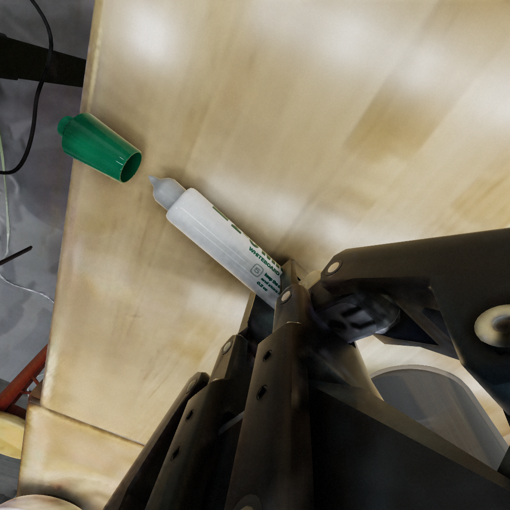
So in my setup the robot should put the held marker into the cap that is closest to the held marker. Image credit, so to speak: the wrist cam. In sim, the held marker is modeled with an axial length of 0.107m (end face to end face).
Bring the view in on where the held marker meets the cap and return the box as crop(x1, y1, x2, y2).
crop(110, 110, 270, 270)
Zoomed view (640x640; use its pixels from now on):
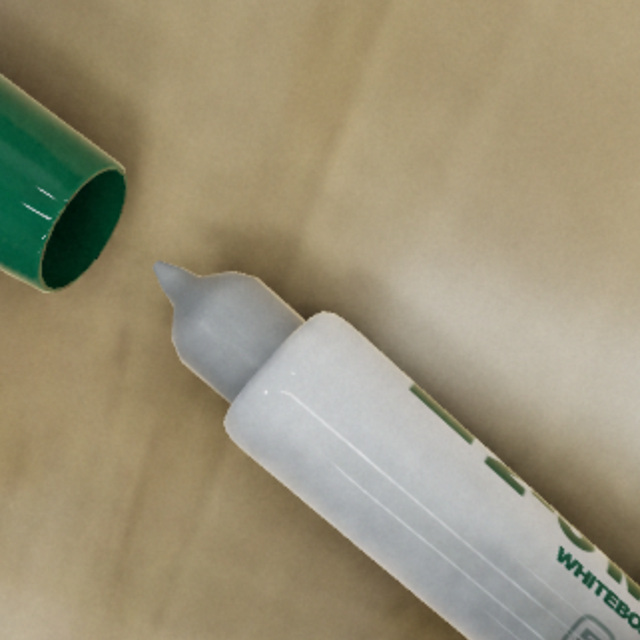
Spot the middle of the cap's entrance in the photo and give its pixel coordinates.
(84, 230)
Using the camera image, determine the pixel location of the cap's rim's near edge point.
(60, 215)
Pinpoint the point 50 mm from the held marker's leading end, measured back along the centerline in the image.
(516, 578)
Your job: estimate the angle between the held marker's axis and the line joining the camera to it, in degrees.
77 degrees
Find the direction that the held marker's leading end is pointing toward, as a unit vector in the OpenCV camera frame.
[-0.72, -0.64, -0.25]
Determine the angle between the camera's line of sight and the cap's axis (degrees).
70 degrees
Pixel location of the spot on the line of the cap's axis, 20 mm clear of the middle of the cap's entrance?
(261, 342)
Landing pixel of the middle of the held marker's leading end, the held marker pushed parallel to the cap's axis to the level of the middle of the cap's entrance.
(90, 222)
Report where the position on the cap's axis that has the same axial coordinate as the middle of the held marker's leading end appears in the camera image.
(150, 272)
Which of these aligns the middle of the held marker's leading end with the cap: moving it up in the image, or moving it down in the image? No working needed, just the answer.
down
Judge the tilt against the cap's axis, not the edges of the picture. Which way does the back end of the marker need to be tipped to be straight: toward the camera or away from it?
The back end needs to be tipped toward the camera.
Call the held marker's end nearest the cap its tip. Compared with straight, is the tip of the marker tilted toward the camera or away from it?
The tip is tilted 3° toward the camera.
